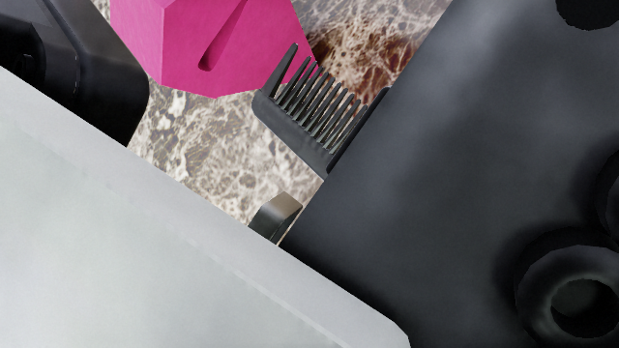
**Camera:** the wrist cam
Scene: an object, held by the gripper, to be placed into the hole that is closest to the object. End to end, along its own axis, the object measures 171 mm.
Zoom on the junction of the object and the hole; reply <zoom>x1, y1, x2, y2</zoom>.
<zoom>140, 0, 380, 240</zoom>
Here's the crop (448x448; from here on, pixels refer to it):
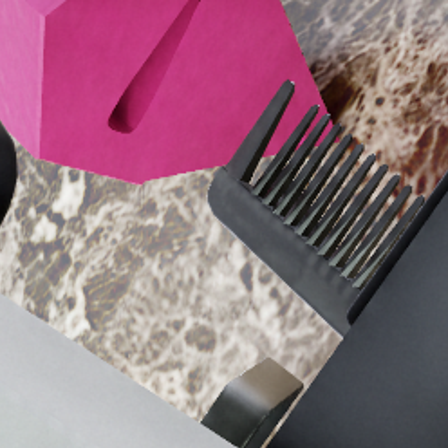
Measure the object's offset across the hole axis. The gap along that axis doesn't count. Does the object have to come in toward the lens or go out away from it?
out
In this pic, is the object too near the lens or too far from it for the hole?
Too near
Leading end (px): (245, 141)
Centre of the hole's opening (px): (157, 64)
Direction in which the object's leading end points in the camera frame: [-0.66, -0.63, 0.41]
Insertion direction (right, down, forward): [-0.66, -0.62, 0.43]
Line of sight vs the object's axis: 56°
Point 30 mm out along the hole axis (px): (262, 153)
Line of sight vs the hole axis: 48°
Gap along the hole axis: 2.89 cm
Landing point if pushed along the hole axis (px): (143, 53)
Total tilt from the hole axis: 1°
